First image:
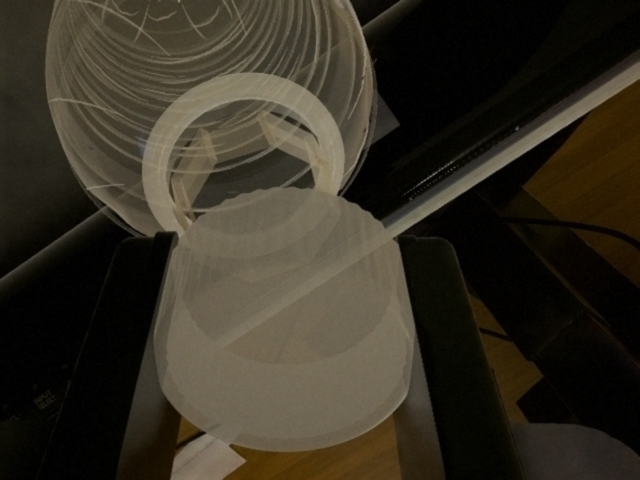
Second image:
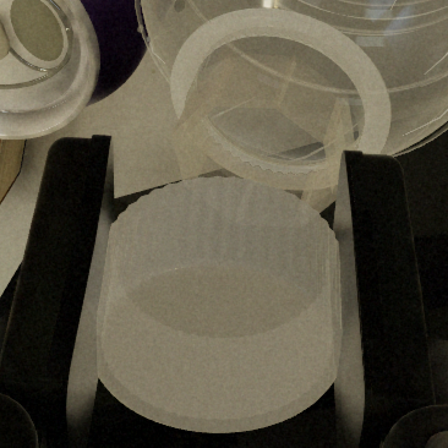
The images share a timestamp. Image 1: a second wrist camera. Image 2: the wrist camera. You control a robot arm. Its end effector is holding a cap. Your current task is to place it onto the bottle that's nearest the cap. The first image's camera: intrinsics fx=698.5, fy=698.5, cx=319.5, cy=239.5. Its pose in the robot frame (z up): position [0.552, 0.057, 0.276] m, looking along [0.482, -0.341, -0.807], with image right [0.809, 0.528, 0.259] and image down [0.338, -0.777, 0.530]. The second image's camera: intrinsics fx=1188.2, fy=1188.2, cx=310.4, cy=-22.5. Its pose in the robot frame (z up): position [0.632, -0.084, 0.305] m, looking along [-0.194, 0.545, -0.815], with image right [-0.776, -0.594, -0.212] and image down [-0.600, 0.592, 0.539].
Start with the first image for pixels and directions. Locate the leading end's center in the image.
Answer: (287, 289)

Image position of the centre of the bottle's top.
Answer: (261, 213)

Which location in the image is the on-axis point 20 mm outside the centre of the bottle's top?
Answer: (293, 297)

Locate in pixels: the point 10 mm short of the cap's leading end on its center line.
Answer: (287, 346)

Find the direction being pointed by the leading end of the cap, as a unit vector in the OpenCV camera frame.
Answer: [-0.03, -0.57, 0.82]

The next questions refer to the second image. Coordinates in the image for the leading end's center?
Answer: (222, 265)

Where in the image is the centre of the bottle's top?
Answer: (257, 165)

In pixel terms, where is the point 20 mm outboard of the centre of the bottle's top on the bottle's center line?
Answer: (215, 277)

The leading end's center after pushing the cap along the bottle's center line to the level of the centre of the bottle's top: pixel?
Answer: (259, 165)

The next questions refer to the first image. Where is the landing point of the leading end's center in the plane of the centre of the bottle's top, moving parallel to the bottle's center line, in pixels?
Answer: (259, 214)

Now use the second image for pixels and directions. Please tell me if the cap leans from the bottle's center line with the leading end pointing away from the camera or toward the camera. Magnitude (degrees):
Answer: 4° away

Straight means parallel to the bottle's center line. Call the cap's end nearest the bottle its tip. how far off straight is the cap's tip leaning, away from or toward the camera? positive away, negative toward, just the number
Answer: +4°

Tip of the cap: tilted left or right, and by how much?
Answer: Left by 12°

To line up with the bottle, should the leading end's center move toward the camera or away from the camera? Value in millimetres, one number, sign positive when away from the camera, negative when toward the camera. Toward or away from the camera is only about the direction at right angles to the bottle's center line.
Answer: +0.1
